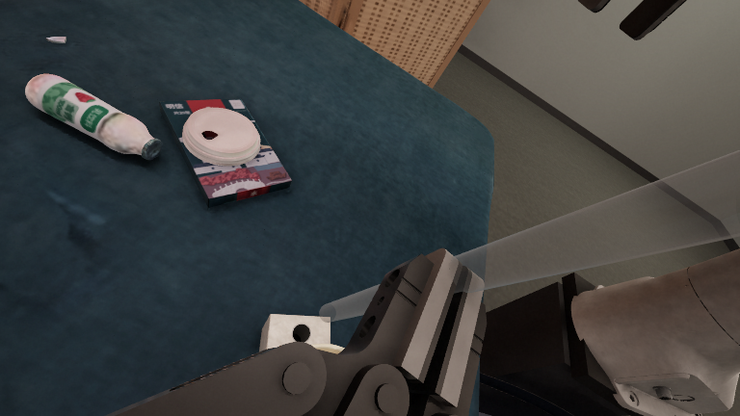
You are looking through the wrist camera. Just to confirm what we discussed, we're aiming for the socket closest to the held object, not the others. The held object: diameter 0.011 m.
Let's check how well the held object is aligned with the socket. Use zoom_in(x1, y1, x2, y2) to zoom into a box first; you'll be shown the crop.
zoom_in(260, 240, 390, 370)
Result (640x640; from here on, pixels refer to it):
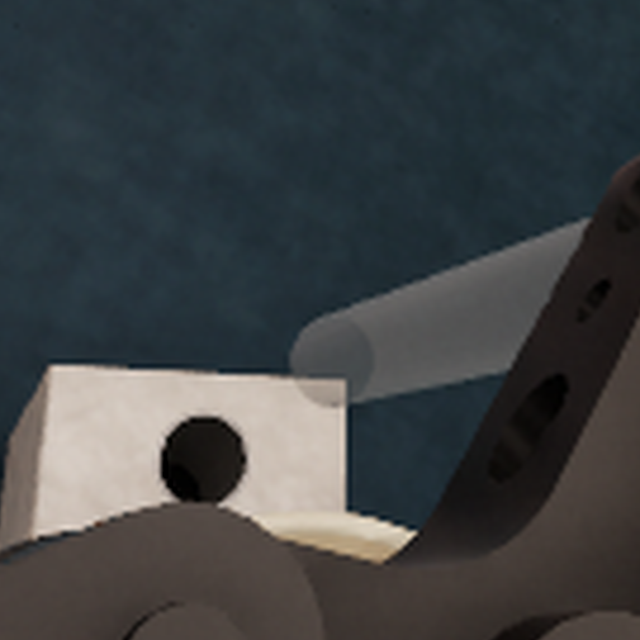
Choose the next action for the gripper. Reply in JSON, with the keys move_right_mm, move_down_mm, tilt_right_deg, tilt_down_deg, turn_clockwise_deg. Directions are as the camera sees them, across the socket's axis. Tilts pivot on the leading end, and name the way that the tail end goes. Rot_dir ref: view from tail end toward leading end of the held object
{"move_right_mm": 0.1, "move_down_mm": -4.8, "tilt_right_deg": -2, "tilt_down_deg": -11, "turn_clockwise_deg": 0}
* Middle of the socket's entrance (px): [203, 460]
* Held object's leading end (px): [332, 360]
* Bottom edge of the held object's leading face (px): [326, 406]
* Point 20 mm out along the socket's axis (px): [234, 428]
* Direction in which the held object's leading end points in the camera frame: [-0.44, 0.38, 0.81]
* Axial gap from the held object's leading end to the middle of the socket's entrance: 71 mm
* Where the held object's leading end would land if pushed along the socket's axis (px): [198, 491]
